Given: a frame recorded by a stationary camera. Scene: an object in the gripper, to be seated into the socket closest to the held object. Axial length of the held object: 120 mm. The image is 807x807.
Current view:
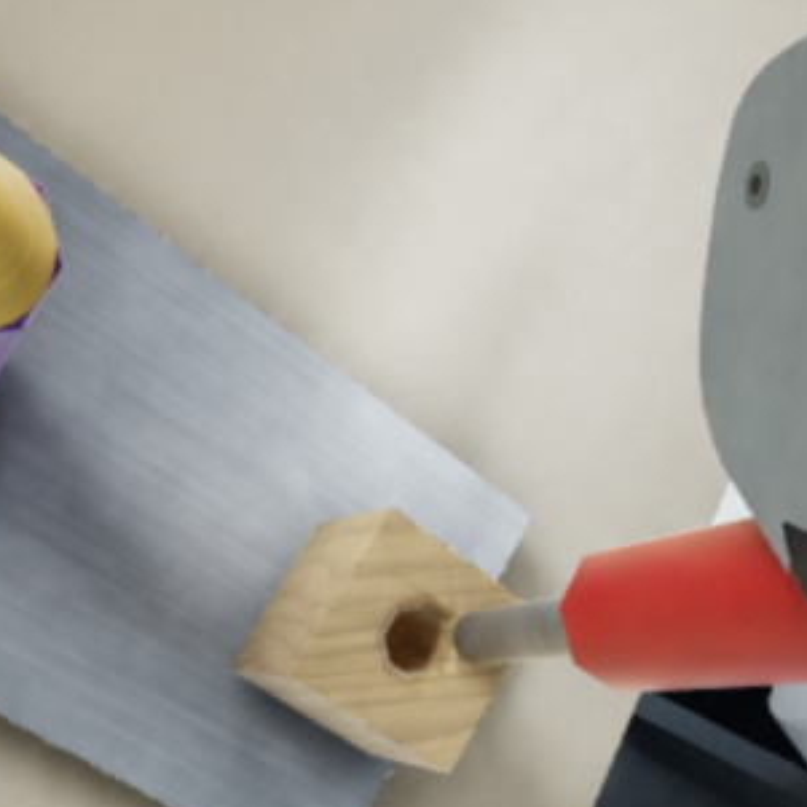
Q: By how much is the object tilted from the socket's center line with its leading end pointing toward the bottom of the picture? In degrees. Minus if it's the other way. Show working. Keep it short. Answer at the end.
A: Leading end at (475, 638)
50 mm back along its center line: (664, 612)
If it were straight, that would be at (652, 641)
The difference has a component of 30.0 px toward the top of the picture
At about 8.17 px/mm, that's 30.0 / 8.17 = 3.7 mm
Its tail end leans asin(3.7 / 50) = 4° that way, so its leading end points toward the bottom of the picture
Answer: 4

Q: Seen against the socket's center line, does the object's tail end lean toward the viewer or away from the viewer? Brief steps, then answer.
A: Leading end at (475, 638)
50 mm back along its center line: (664, 612)
If it were straight, that would be at (652, 641)
The difference has a component of 11.9 px away from the viewer
At about 6.82 px/mm, that's 11.9 / 6.82 = 1.7 mm
Its tail end leans asin(1.7 / 50) = 2° that way, so its leading end points toward the viewer
Answer: away

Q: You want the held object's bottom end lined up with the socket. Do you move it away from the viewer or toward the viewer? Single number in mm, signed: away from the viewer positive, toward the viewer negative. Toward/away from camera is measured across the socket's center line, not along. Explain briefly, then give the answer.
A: Leading end at (475, 638), socket at (421, 642)
Gap along the axis ≈ 0.6 mm
Pushed straight in, it lands at (473, 638)
Its miss has a component of 52.5 px away from the viewer
Scale that way ≈ 5.88 px/mm
Offset = 52.5 / 5.88 = 8.9 mm
Answer: -8.9

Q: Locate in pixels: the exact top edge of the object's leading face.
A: (475, 611)

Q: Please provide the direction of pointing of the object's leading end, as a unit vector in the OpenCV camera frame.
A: [-0.50, 0.04, 0.87]
